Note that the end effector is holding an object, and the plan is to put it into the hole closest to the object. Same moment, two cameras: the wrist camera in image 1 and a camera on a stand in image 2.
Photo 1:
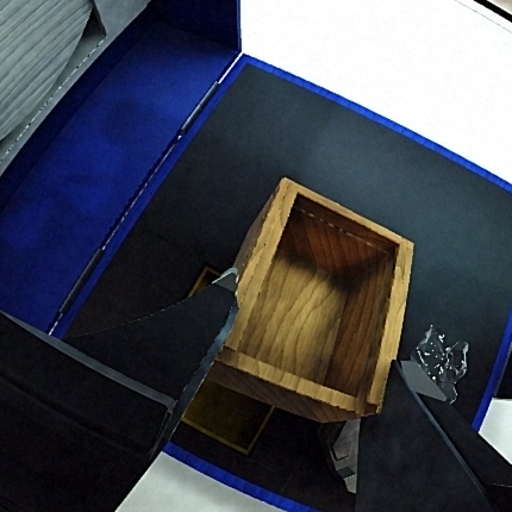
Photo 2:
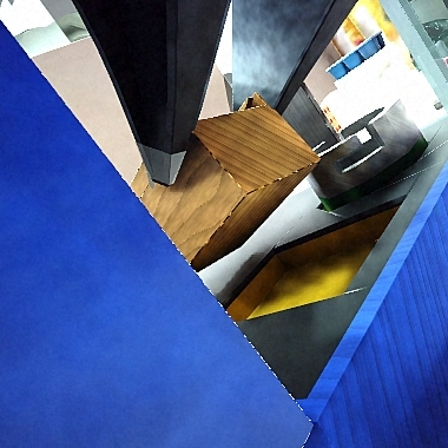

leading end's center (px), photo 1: (283, 323)
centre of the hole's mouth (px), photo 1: (225, 361)
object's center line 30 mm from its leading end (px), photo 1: (325, 294)
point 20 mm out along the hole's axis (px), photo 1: (223, 362)
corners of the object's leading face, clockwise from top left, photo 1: (248, 229), (359, 282), (322, 423), (185, 369)
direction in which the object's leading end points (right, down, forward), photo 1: [-0.31, 0.57, 0.76]
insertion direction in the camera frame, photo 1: [-0.04, 0.44, 0.90]
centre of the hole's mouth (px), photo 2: (297, 265)
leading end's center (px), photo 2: (243, 226)
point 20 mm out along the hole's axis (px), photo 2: (260, 212)
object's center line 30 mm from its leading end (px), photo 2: (190, 164)
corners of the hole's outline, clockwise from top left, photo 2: (272, 249), (407, 194), (342, 293), (196, 332)
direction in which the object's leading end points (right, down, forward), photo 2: [0.63, 0.75, -0.20]
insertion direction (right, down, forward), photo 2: [0.58, 0.81, 0.13]
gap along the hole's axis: 16.1 mm
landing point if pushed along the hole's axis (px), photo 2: (269, 263)
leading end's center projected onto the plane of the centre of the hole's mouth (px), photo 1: (279, 326)
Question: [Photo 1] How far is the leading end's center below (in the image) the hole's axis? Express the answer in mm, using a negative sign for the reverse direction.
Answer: -12.8
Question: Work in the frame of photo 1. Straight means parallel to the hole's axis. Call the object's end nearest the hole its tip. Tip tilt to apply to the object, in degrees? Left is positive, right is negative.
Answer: -15.9°
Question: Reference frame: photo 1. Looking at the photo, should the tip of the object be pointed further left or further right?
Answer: It should be pointed further right.
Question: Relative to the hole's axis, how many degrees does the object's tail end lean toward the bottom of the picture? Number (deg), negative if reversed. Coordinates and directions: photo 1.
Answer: -10.6
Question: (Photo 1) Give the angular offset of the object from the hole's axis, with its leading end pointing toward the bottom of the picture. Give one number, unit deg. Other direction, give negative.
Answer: +10.6
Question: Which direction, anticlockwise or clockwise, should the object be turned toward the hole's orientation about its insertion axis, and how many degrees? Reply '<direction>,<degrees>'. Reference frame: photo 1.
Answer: clockwise,5.7
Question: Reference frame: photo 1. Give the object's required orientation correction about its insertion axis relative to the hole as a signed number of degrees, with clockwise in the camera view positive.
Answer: 5.7°
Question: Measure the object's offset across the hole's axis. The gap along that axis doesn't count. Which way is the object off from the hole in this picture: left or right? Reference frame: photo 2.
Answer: left
